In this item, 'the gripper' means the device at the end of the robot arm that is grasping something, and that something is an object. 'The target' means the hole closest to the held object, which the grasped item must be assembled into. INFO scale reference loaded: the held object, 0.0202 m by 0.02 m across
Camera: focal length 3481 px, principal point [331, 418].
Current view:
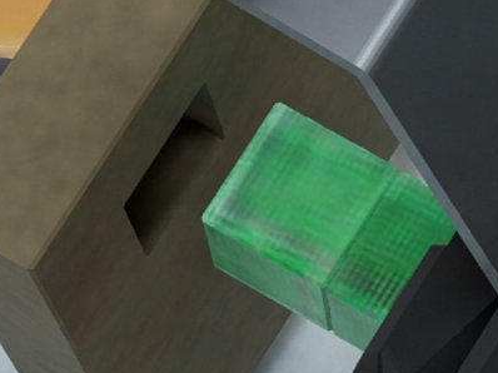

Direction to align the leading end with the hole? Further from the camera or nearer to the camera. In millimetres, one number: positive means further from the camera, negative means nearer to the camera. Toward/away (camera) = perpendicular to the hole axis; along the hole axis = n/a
-0.9
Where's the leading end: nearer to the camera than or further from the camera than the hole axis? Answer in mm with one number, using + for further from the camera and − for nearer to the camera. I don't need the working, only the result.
0.9
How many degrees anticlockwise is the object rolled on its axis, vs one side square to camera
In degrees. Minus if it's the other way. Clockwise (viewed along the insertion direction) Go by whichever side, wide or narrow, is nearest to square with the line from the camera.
-15
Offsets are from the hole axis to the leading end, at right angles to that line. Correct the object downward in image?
Yes
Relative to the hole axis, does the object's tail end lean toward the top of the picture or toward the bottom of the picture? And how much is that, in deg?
1 degree down
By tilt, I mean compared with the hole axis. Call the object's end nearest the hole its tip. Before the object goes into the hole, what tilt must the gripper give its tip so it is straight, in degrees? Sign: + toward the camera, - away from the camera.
-3°
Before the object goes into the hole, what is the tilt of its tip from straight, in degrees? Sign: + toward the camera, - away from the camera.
+3°
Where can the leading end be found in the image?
[243, 184]
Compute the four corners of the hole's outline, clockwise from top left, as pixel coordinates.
[205, 81], [225, 137], [146, 258], [122, 206]
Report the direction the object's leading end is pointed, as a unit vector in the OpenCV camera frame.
[-0.85, -0.49, 0.19]
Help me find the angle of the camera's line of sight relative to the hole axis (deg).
72
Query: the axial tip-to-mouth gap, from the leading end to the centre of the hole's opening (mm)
9.4
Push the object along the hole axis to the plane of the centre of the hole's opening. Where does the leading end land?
[187, 153]
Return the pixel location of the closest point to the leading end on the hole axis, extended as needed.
[231, 202]
